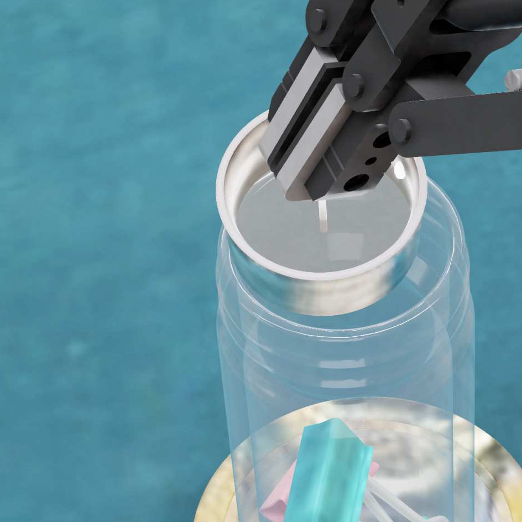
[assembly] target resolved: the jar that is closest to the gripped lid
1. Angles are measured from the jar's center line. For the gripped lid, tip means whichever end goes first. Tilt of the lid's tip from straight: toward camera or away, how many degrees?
Away, 11°
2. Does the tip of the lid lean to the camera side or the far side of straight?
It leans to the far side, by 11°.
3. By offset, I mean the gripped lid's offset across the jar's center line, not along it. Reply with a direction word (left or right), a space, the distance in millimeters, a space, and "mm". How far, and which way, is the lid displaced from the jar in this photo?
left 4 mm
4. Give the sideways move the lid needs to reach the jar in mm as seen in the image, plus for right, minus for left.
+4 mm
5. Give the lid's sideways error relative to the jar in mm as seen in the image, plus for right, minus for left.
-4 mm
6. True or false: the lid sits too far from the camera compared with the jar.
False
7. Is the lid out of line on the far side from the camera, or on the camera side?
On the camera side, 1 mm.
